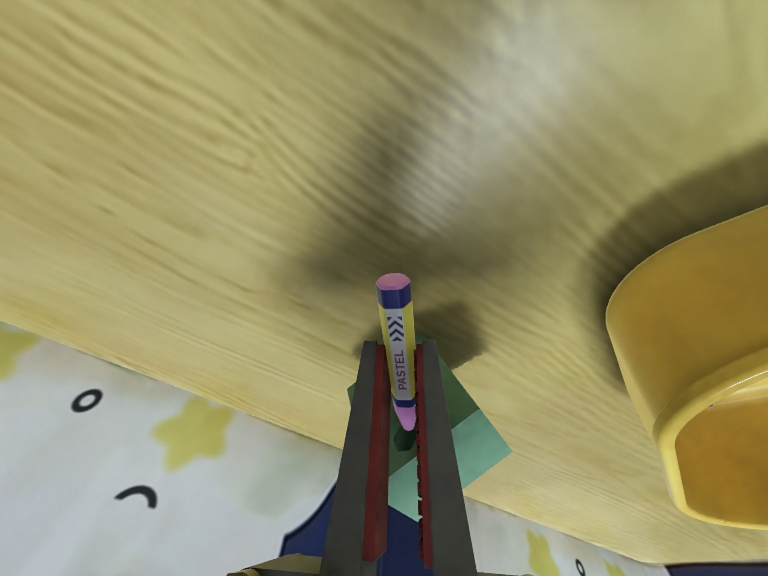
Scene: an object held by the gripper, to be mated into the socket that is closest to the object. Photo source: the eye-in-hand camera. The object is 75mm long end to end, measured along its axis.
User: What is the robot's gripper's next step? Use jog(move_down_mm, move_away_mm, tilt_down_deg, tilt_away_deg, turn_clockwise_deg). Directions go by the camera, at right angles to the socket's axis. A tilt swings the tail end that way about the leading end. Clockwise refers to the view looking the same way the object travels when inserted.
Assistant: jog(4.9, 0.8, 23, 14, 0)
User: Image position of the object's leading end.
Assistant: (408, 426)
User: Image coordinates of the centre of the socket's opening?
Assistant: (404, 437)
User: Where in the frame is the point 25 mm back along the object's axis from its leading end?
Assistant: (404, 387)
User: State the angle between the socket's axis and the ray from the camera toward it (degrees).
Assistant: 38.2
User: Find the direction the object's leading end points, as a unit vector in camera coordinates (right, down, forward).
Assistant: [0.11, 0.88, 0.47]
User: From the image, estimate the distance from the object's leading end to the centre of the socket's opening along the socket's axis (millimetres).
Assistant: 3.3
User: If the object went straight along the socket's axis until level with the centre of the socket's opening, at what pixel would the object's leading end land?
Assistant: (412, 429)
